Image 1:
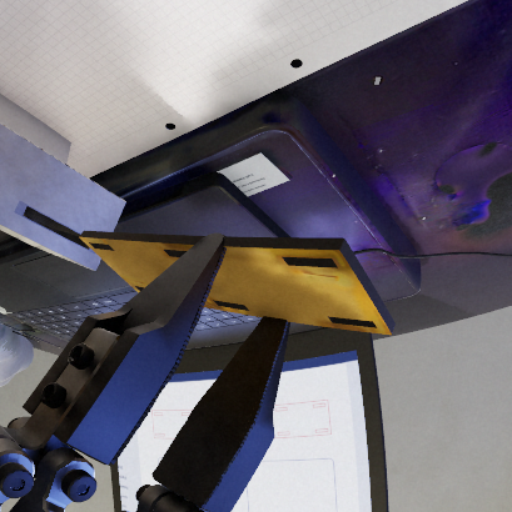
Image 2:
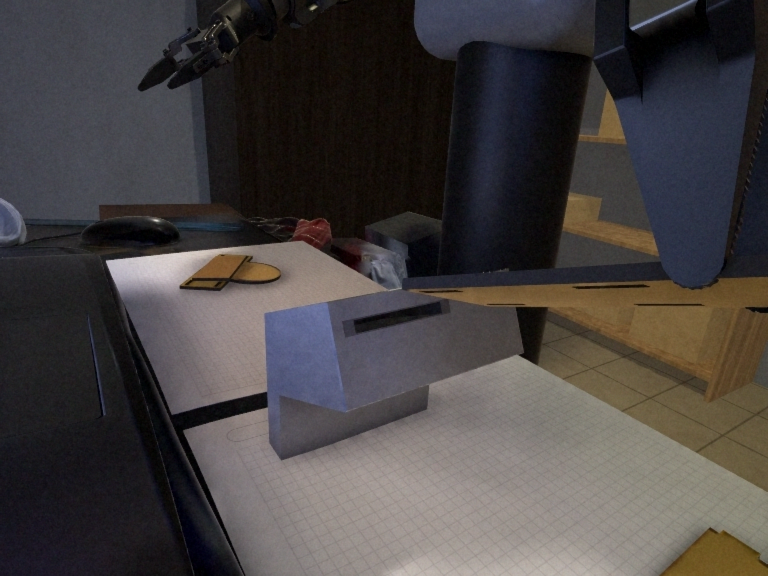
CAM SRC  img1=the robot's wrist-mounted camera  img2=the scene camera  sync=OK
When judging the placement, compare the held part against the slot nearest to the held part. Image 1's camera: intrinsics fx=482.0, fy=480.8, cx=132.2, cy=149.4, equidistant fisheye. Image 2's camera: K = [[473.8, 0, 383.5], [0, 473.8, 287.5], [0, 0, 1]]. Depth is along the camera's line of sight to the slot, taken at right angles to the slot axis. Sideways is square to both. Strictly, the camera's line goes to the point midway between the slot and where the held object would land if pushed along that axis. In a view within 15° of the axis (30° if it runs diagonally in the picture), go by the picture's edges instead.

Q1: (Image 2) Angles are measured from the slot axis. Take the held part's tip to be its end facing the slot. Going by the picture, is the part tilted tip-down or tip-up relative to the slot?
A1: tip-up
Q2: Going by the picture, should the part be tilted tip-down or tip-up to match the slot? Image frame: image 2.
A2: tip-down
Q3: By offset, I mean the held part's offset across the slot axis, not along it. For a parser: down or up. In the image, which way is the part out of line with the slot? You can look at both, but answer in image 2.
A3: up
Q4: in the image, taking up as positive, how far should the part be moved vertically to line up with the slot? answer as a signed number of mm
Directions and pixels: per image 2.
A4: -5.4 mm
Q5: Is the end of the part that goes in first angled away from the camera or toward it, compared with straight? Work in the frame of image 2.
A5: toward
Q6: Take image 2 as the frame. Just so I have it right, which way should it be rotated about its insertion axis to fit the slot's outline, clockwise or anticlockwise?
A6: Anticlockwise
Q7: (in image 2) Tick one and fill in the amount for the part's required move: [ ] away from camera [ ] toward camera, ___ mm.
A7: Away from camera, 6.6 mm
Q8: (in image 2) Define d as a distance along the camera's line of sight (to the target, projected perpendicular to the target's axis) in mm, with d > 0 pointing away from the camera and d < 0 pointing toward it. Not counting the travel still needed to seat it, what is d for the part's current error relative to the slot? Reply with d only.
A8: -6.6
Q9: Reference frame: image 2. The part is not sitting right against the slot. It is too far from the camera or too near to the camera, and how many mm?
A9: Too near to the camera, by 6.6 mm.
